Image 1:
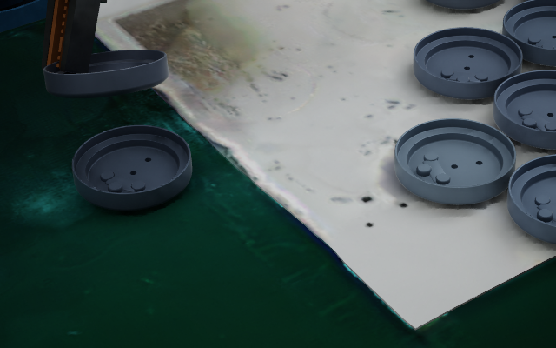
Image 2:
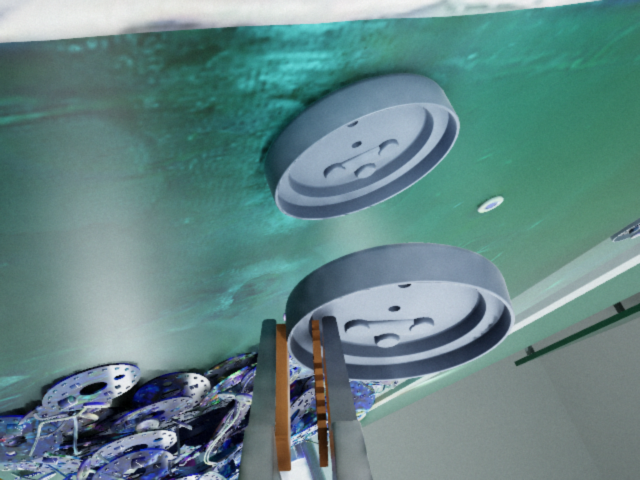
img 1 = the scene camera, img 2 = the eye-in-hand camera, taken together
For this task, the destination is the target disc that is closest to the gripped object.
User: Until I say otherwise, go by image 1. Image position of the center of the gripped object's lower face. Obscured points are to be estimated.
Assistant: [108, 86]
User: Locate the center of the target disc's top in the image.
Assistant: [131, 158]
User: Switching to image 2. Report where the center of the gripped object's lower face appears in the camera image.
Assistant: [392, 298]
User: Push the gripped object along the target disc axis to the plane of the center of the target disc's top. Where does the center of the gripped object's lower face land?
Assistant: [340, 180]
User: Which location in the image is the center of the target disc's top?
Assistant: [368, 169]
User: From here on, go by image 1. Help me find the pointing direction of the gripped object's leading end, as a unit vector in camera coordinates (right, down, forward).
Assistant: [0.10, 0.96, 0.26]
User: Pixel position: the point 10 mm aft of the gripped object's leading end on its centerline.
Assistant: [105, 67]
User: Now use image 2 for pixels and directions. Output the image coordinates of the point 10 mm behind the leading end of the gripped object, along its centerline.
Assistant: [397, 329]
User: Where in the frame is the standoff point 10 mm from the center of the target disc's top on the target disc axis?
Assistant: [380, 195]
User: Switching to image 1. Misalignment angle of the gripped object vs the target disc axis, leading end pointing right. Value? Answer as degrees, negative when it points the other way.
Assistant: 0.3
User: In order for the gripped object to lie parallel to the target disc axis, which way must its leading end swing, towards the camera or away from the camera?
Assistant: Away
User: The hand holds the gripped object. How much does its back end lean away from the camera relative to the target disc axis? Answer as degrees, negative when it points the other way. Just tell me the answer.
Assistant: 21.4
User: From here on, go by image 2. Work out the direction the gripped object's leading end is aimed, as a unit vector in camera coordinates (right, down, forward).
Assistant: [-0.07, -0.82, 0.57]
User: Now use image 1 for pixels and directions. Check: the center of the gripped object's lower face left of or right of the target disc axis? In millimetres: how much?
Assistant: Left, 7.1 mm
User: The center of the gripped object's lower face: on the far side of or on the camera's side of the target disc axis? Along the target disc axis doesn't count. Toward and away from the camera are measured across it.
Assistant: Far side
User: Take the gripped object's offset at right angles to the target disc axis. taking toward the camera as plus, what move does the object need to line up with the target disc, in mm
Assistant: +6.8 mm
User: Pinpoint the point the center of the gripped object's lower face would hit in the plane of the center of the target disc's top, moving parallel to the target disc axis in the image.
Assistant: [117, 152]
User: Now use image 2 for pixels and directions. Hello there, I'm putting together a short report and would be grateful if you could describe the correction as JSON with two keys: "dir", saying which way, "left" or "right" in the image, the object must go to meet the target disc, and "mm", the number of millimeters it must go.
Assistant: {"dir": "right", "mm": 9.7}
